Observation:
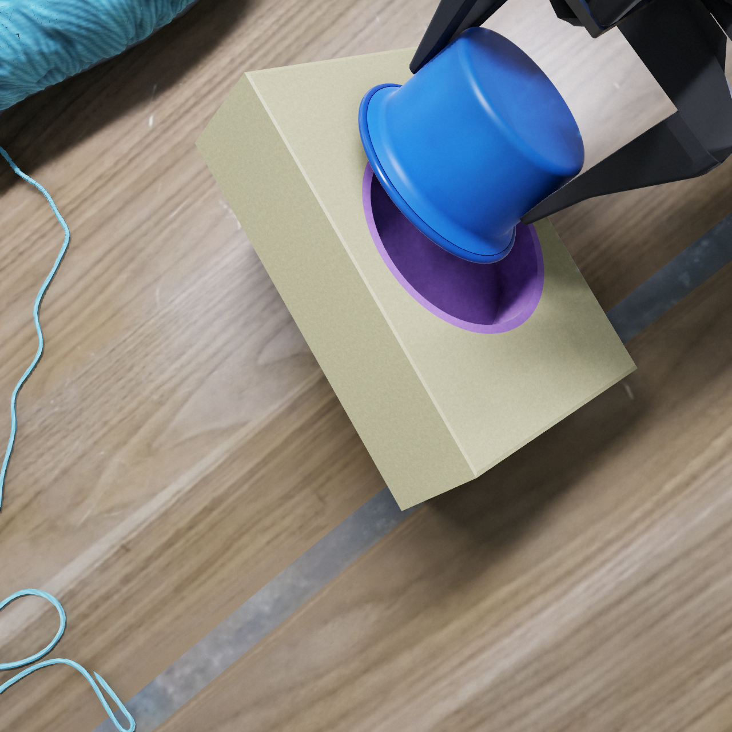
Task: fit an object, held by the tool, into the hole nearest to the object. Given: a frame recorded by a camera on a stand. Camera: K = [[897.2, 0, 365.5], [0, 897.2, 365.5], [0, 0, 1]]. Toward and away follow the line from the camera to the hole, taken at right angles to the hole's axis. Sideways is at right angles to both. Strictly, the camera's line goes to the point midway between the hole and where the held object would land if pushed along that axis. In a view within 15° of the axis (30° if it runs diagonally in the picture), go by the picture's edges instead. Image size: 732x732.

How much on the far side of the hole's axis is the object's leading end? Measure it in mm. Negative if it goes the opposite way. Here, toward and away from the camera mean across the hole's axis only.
-1
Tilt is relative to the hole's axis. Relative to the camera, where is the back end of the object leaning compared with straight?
Away from the camera
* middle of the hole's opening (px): (458,229)
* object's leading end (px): (438,174)
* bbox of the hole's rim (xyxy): [371, 138, 537, 324]
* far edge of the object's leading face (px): (474,147)
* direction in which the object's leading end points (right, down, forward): [-0.64, 0.46, 0.62]
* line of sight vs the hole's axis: 50.9°
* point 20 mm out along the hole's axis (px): (490,203)
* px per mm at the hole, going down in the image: 2.5
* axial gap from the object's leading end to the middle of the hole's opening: 10 mm
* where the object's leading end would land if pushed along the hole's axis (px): (422,187)
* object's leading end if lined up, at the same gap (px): (474,216)
